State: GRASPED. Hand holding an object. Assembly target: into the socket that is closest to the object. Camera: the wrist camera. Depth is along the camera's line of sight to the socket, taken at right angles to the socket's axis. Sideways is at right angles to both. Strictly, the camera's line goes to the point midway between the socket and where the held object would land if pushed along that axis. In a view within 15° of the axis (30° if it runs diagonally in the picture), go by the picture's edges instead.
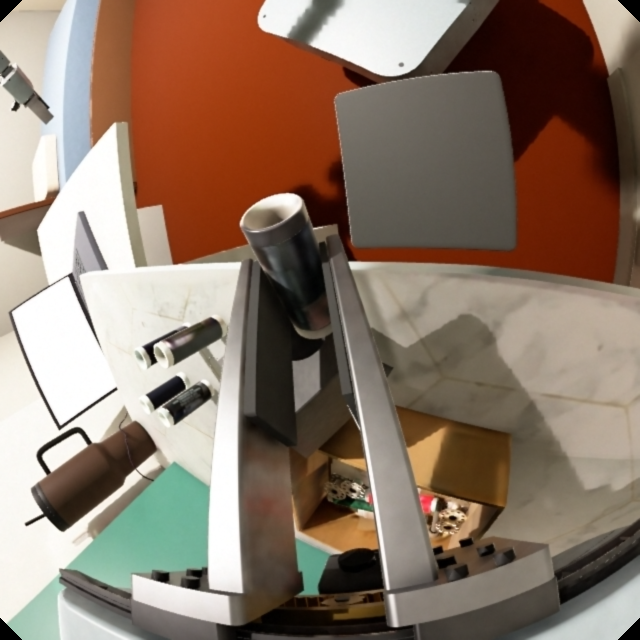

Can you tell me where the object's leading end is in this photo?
[317, 319]
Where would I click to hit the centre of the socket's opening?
[299, 337]
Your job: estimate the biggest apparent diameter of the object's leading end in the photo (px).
48
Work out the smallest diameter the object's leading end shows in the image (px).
37
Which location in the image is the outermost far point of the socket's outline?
[291, 319]
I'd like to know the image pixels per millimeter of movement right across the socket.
2.3
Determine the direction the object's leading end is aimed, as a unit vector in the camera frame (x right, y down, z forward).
[0.25, 0.59, 0.77]
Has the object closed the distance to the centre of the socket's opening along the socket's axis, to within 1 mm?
no
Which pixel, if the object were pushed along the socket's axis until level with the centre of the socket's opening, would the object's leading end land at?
[323, 332]
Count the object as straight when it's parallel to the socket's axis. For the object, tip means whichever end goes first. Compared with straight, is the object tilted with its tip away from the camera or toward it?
It's tilted with its tip away from the camera.
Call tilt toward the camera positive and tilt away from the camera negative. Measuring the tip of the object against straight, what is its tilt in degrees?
-2°
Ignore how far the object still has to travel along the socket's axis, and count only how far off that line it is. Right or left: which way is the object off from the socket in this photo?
It's off to the right.
